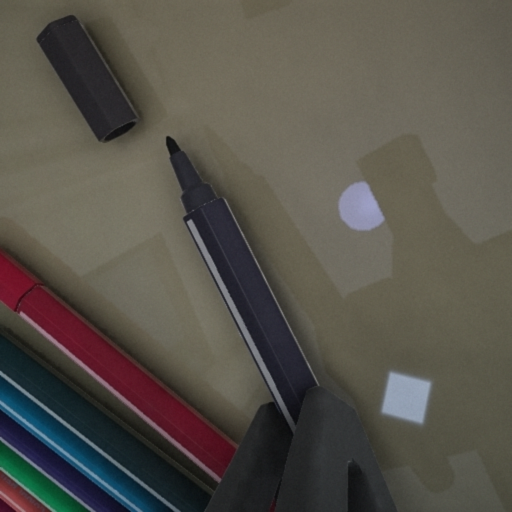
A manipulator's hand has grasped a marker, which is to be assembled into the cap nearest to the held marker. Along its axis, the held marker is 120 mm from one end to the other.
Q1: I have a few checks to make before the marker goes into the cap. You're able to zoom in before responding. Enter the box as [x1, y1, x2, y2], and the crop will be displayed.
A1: [0, 0, 300, 300]
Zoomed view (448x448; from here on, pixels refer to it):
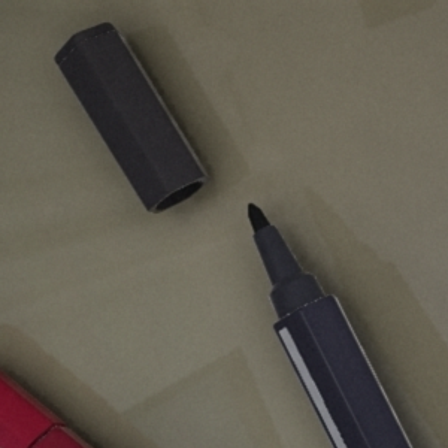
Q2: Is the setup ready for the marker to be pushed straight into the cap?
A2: Not yet. Swing the marker's back end 5° right and 6° farther from the camera, pivoting on its leading end. Move the marker 8 mm left and 9 mm farther from the camera. Then slide it straight in.
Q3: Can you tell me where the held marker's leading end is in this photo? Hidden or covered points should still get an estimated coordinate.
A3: (249, 202)
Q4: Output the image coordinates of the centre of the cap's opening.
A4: (179, 195)
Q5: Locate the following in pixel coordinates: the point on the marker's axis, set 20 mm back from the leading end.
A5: (311, 325)
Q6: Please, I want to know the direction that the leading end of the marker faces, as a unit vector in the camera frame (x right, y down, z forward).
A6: [-0.45, -0.89, 0.01]
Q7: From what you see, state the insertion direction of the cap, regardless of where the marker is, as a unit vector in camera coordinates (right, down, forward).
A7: [-0.51, -0.85, -0.10]
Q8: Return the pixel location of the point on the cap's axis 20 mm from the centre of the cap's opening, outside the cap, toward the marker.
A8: (248, 307)
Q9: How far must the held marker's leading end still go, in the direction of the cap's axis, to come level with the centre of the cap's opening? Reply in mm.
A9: 8 mm
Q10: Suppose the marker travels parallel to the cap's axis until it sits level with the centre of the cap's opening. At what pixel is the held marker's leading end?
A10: (221, 156)
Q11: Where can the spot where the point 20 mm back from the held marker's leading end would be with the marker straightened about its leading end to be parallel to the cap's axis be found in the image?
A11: (321, 321)
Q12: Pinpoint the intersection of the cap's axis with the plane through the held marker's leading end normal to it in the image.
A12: (206, 238)
